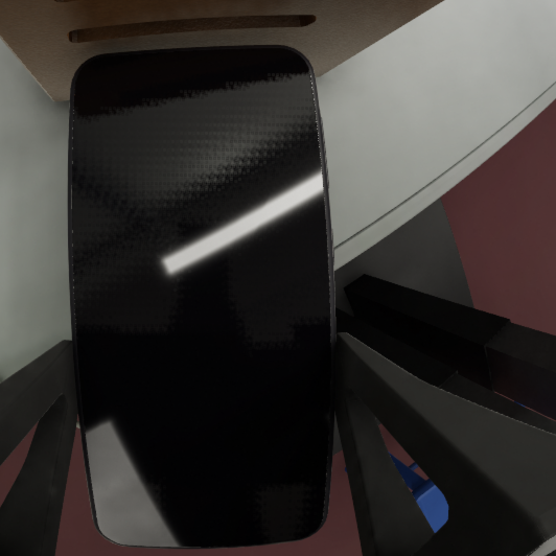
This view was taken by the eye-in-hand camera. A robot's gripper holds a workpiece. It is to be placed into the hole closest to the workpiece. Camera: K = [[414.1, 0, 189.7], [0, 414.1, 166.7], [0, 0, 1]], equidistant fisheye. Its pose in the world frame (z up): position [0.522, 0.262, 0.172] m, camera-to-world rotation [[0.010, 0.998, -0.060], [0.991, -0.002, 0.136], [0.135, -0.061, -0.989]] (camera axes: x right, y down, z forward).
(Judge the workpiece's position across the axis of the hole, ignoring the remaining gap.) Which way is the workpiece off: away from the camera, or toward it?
away
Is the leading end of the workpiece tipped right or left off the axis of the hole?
Right
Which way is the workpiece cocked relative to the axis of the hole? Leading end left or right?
Right
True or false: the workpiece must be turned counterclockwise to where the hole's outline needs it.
False
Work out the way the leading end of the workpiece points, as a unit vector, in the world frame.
[-0.99, -0.01, -0.13]
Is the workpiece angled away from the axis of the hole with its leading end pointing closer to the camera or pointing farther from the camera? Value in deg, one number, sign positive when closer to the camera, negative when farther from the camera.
-9
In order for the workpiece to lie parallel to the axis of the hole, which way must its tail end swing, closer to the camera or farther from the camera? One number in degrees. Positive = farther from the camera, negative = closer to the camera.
9
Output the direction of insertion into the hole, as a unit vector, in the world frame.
[-0.99, -0.12, 0.00]
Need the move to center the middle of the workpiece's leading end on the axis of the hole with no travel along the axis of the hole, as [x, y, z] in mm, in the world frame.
[-0.2, 1.4, 7.5]
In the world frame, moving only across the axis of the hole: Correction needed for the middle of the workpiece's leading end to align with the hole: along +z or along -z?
+z
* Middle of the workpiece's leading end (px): (191, 50)
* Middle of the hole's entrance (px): (198, 24)
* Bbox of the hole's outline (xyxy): [65, 15, 321, 43]
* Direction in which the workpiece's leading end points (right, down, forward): [-0.04, -0.98, 0.19]
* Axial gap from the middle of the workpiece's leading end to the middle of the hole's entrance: 4.8 mm
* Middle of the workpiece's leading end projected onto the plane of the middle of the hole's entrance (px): (189, 35)
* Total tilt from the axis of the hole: 10°
